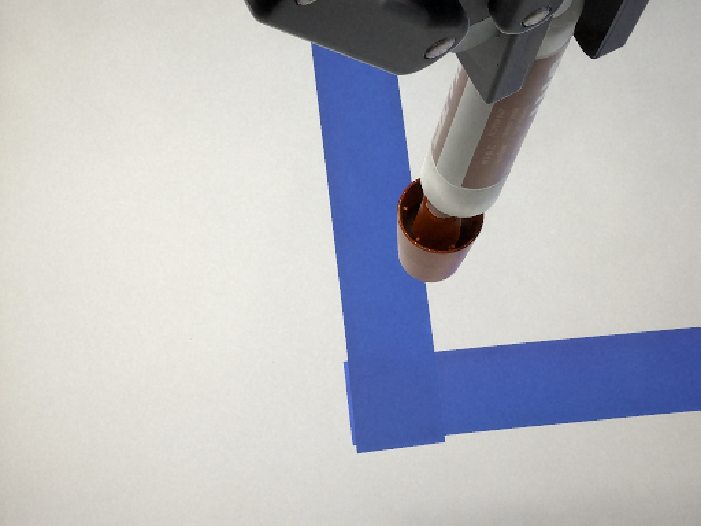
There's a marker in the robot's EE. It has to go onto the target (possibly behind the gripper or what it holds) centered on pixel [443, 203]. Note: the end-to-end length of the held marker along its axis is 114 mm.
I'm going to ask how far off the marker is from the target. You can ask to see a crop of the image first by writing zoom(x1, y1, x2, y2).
zoom(410, 100, 550, 240)
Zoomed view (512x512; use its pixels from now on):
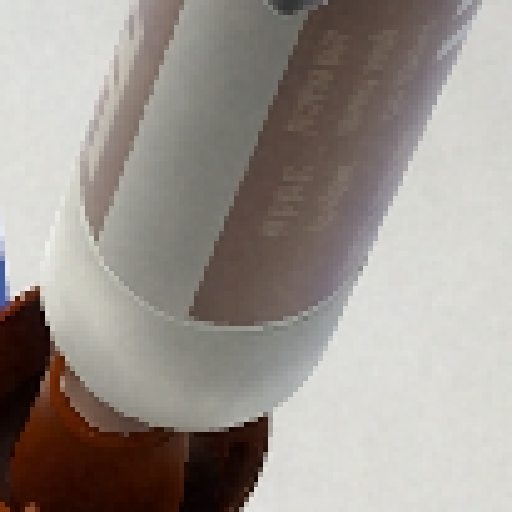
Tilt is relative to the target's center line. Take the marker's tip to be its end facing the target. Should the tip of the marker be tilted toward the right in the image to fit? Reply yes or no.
yes
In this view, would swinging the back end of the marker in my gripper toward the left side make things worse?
No
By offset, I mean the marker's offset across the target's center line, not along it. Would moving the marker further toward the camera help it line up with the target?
Yes
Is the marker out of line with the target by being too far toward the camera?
No
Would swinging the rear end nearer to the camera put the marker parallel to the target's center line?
no
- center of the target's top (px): (122, 379)
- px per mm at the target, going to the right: 16.8
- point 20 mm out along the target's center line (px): (160, 236)
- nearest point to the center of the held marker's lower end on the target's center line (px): (129, 355)
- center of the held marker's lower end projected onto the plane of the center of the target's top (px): (181, 315)
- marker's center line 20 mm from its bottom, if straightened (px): (228, 144)
